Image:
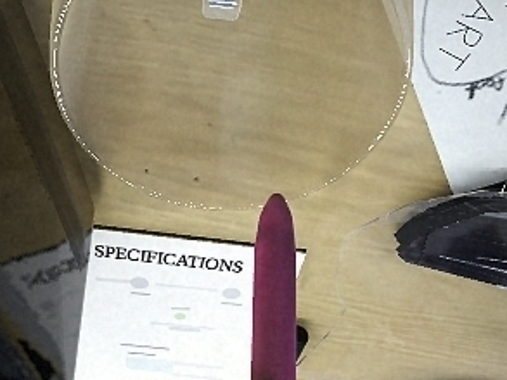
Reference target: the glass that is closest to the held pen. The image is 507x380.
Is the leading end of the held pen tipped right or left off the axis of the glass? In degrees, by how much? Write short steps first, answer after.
Leading end at (276, 194)
30 mm back along its center line: (275, 297)
If it were straight, that would be at (277, 290)
The difference has a component of 2.1 px left
At about 4.39 px/mm, that's 2.1 / 4.39 = 0.5 mm
Its tail end leans asin(0.5 / 30) = 1° that way, so its leading end points right
Answer: Right, 1°
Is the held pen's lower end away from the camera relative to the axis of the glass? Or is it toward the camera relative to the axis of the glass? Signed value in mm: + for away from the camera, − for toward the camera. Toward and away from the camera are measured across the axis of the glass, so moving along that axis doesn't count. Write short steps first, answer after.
Leading end at (276, 194), glass at (228, 85)
Gap along the axis ≈ 2.7 mm
Pushed straight in, it lands at (276, 186)
Its miss has a component of 102.2 px away from the camera
Scale that way ≈ 3.35 px/mm
Offset = 102.2 / 3.35 = 30.5 mm
Answer: 30.5
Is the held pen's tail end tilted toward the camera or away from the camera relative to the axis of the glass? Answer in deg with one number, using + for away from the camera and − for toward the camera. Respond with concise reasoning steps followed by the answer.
If it were straight, the held pen would be seen about 45° from end-on
It's seen about 50° from end-on
Its tail end leans 50 - 45 = 5° away from the camera, so its leading end points toward the camera
Answer: 5
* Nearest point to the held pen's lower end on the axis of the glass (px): (228, 93)
